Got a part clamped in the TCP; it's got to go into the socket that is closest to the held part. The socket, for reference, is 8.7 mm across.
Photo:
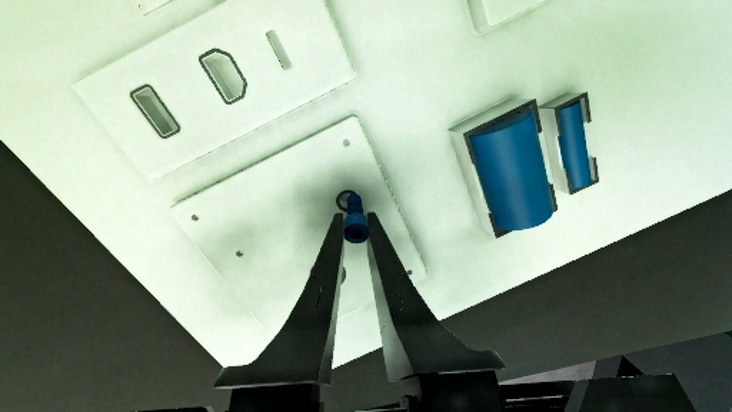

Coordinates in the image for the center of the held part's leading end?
(354, 199)
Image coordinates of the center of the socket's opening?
(347, 201)
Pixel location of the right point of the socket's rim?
(355, 199)
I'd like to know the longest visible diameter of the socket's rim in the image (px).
16
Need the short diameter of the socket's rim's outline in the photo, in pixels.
15
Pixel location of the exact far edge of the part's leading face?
(355, 206)
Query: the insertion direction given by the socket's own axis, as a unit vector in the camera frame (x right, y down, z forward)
[-0.12, -0.35, 0.93]
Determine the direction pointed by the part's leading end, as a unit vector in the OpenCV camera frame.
[-0.07, -0.56, 0.82]
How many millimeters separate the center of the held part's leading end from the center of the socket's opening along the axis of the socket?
2.0 mm
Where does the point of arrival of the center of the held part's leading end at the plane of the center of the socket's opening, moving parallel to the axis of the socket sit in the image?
(353, 198)
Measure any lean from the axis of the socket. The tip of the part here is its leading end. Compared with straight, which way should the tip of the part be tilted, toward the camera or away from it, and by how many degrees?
Away from the camera, 13.3°
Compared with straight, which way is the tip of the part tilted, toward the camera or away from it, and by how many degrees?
Toward the camera, 13.3°
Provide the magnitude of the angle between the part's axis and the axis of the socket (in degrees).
14.1
